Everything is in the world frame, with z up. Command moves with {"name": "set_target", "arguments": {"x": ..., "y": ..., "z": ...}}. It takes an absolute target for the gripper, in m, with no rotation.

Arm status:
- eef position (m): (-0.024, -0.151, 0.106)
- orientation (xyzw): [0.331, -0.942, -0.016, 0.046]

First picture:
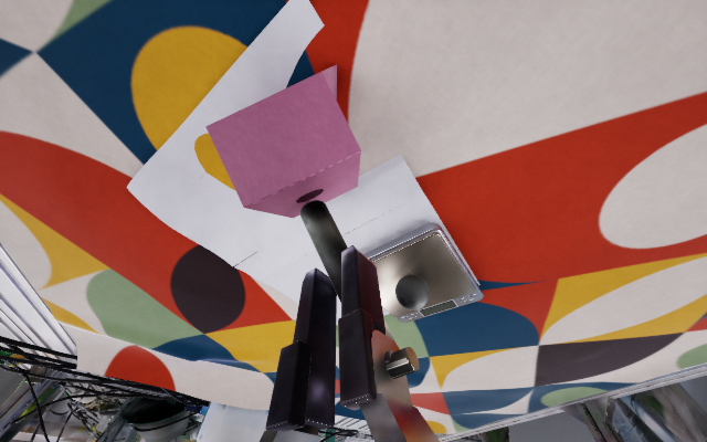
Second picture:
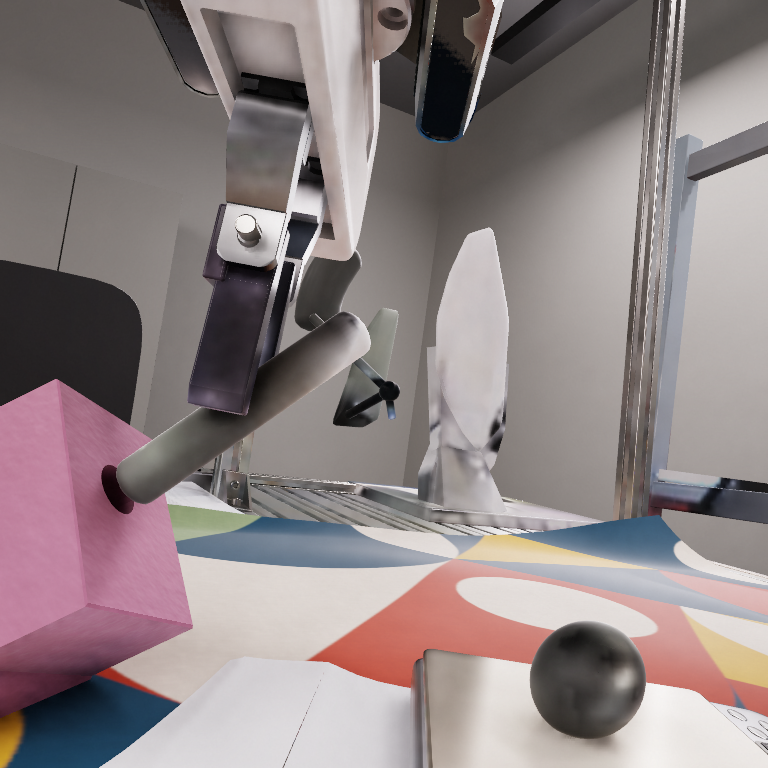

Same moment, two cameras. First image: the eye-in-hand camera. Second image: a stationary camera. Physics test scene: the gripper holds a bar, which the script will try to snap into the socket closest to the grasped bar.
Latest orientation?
[0.331, -0.942, -0.016, 0.046]
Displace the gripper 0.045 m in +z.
{"name": "set_target", "arguments": {"x": -0.024, "y": -0.151, "z": 0.151}}
